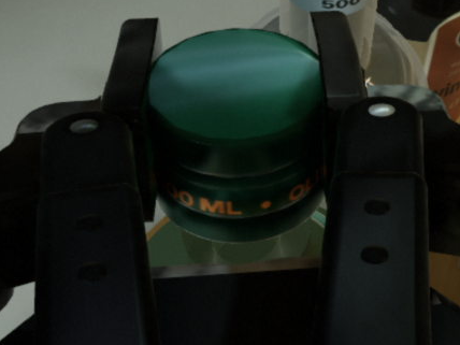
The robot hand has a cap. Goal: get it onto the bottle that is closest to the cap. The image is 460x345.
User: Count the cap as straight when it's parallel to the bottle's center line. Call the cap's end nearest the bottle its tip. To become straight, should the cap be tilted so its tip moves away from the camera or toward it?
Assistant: It should be tilted so its tip moves away from the camera.
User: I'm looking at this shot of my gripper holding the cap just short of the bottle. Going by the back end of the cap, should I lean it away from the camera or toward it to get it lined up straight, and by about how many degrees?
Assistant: Toward the camera, 20.8°
